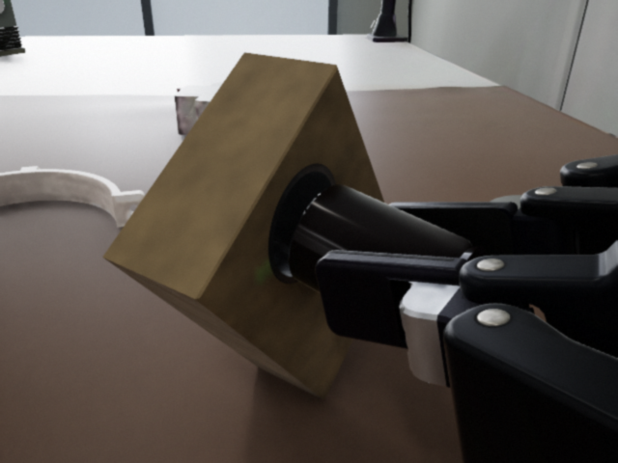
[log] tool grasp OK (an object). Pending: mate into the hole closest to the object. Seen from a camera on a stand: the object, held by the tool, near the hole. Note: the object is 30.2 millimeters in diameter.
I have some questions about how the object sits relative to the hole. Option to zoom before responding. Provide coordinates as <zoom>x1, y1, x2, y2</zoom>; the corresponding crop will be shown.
<zoom>200, 100, 420, 320</zoom>
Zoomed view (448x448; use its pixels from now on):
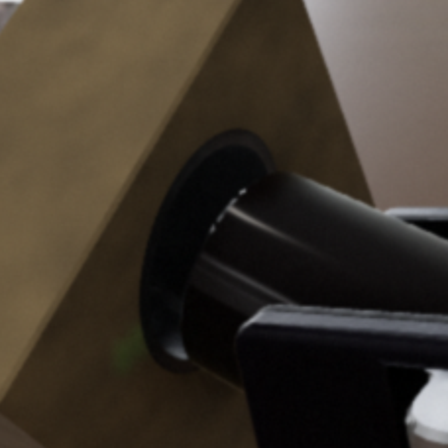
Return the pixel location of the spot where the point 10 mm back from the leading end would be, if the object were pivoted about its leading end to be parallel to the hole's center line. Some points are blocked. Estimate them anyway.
[305, 288]
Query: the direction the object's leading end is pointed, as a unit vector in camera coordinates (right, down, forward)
[-0.79, -0.40, 0.46]
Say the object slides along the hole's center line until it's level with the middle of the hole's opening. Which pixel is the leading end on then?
[224, 262]
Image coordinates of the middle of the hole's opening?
[215, 253]
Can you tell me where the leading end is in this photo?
[243, 268]
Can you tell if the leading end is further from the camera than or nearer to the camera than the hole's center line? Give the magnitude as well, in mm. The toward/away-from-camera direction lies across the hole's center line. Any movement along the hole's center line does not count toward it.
further, 3.2 mm
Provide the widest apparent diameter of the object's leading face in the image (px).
215 px
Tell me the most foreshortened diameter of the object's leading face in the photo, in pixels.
95 px
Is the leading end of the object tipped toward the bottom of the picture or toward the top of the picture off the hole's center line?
up
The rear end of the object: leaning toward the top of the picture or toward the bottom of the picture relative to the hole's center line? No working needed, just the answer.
down
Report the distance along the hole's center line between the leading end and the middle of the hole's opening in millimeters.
3.3 mm
